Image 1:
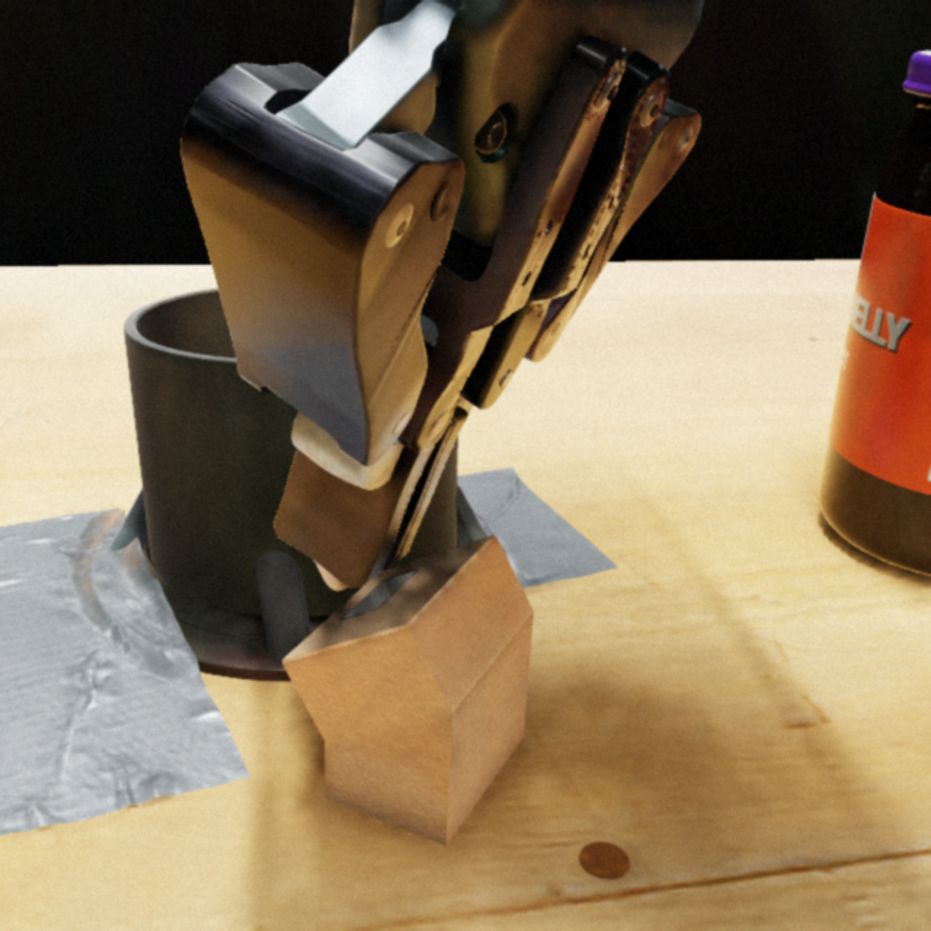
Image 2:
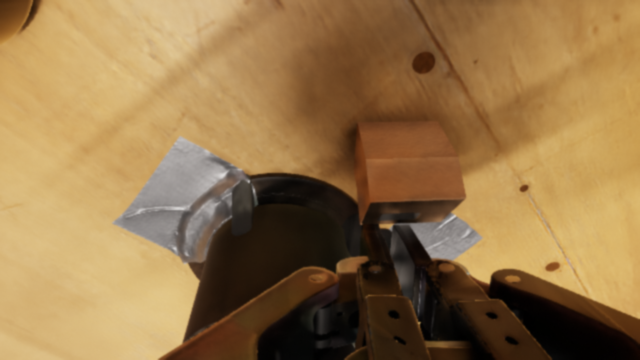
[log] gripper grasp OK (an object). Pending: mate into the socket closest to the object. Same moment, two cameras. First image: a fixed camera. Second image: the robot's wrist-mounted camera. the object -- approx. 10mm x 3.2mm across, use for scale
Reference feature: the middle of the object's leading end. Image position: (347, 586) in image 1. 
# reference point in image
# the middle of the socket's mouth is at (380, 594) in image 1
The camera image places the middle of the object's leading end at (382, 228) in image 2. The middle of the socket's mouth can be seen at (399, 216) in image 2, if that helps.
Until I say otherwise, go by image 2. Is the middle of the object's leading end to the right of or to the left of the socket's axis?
left
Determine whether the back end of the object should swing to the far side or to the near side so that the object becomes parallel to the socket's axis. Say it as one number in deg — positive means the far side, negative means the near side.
0
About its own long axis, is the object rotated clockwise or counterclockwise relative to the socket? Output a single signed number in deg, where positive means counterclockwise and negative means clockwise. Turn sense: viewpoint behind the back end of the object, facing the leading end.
12
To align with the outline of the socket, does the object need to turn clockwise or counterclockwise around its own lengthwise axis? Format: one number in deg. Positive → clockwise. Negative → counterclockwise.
12
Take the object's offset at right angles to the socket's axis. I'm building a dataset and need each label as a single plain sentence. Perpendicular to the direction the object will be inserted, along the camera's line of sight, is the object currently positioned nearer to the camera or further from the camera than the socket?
It is positioned further from the camera.
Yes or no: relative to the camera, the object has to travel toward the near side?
Yes
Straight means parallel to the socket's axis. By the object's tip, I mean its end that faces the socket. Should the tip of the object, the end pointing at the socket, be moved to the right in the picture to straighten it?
No
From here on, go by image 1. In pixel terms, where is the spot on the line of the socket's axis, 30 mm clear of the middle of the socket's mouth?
(308, 457)
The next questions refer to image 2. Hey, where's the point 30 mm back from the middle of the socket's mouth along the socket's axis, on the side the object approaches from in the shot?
(408, 290)
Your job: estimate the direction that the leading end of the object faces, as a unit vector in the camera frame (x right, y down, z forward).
[0.01, -0.93, 0.37]
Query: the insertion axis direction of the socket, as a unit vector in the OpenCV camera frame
[-0.05, -0.92, 0.38]
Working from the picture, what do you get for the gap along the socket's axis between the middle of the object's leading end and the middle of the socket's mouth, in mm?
2 mm
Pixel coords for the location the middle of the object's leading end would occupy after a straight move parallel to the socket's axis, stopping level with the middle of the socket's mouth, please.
(381, 224)
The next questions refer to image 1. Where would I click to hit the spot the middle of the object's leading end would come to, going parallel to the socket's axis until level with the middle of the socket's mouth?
(352, 594)
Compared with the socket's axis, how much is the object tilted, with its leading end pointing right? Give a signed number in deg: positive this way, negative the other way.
-2
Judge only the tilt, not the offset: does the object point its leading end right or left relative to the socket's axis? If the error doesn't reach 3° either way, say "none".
none
